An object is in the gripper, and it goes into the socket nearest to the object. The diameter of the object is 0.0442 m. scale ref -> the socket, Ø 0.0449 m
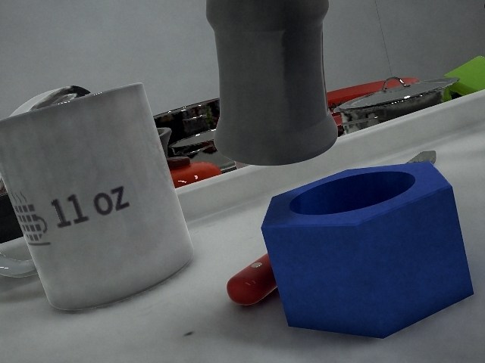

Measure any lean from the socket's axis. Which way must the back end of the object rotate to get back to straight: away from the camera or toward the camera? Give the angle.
Away from the camera, 17°

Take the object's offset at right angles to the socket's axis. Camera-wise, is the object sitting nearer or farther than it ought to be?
farther

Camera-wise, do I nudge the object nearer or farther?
nearer

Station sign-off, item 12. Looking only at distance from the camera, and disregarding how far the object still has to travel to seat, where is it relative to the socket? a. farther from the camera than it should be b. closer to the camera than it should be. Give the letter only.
a

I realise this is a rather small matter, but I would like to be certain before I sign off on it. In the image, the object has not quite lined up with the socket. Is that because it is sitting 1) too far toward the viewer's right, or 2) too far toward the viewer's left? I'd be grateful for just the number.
2

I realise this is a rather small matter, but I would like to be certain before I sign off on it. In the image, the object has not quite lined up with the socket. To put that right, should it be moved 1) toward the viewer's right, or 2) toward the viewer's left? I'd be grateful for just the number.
1

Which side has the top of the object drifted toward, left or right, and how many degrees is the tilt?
Right, 11°

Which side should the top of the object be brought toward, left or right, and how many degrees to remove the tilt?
Left, 11°
